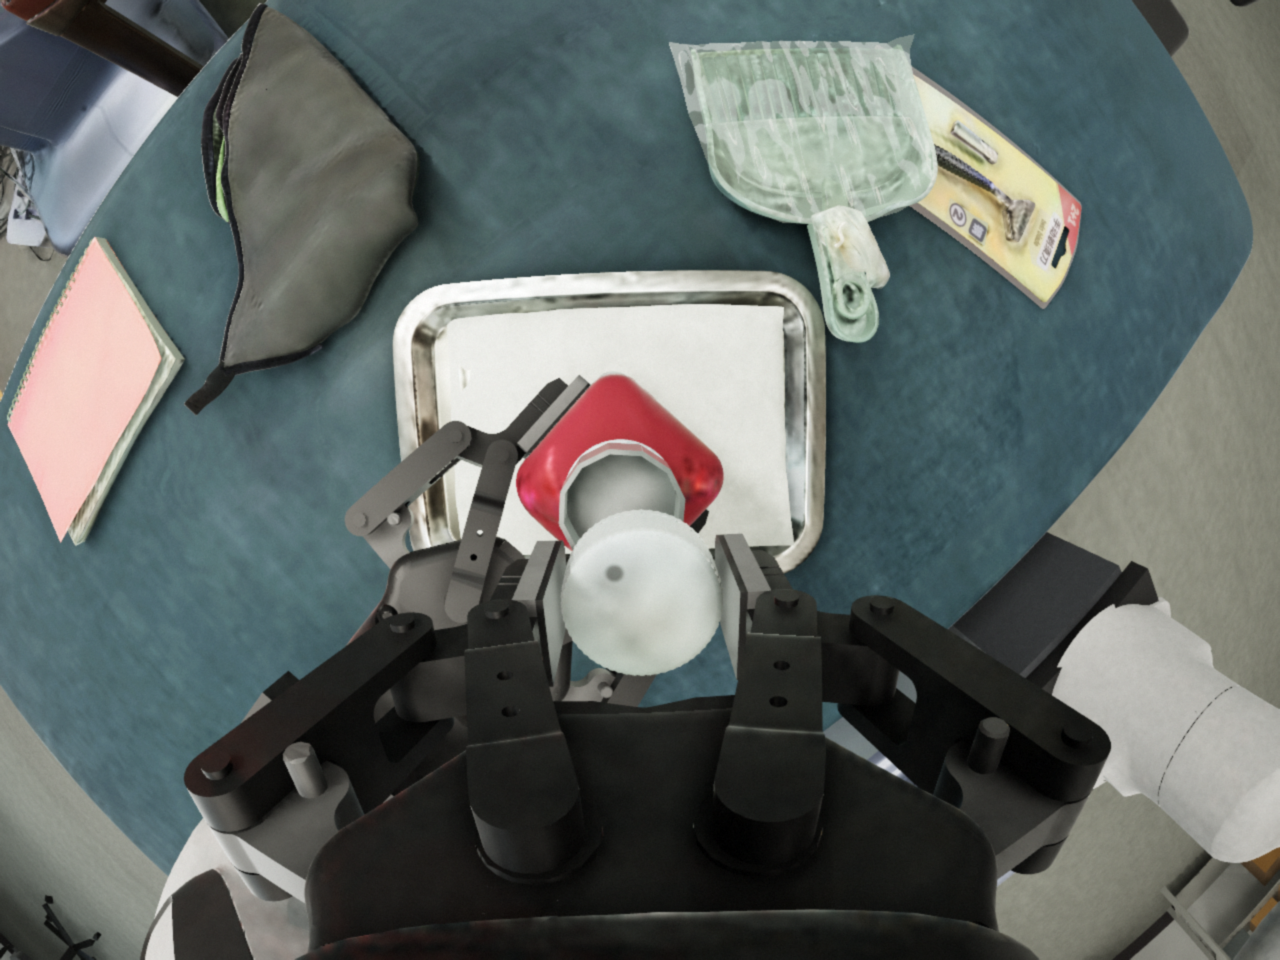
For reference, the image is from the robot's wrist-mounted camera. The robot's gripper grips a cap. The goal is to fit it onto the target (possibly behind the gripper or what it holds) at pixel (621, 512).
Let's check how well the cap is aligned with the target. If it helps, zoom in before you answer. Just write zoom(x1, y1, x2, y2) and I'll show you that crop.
zoom(390, 330, 810, 750)
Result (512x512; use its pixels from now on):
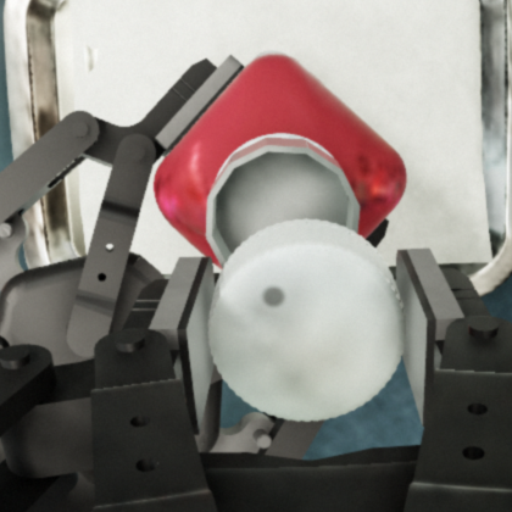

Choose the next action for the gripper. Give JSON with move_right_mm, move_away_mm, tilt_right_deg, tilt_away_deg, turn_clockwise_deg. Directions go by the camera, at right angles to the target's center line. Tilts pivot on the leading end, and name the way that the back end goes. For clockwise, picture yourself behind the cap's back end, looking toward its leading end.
{"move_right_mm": -3.7, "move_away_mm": -18.4, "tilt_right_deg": 1, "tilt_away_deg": -1, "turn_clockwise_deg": 0}

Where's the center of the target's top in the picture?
[282, 221]

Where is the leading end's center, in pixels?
[305, 305]

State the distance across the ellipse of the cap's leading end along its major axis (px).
183

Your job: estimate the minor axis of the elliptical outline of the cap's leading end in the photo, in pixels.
168

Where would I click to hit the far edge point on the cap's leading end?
[311, 386]

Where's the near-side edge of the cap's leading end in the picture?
[298, 217]

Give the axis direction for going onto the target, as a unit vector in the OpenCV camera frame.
[-0.04, -0.20, 0.98]

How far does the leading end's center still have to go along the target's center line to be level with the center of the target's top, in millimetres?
Can't tell exactly from nearly end-on: probably 0 to 15 mm. A side view would settle it.

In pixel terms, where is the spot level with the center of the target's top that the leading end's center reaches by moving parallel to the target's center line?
[304, 297]

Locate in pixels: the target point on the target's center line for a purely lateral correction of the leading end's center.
[282, 228]

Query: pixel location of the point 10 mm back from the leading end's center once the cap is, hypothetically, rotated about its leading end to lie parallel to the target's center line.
[307, 322]

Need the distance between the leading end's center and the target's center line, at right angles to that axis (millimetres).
18.7
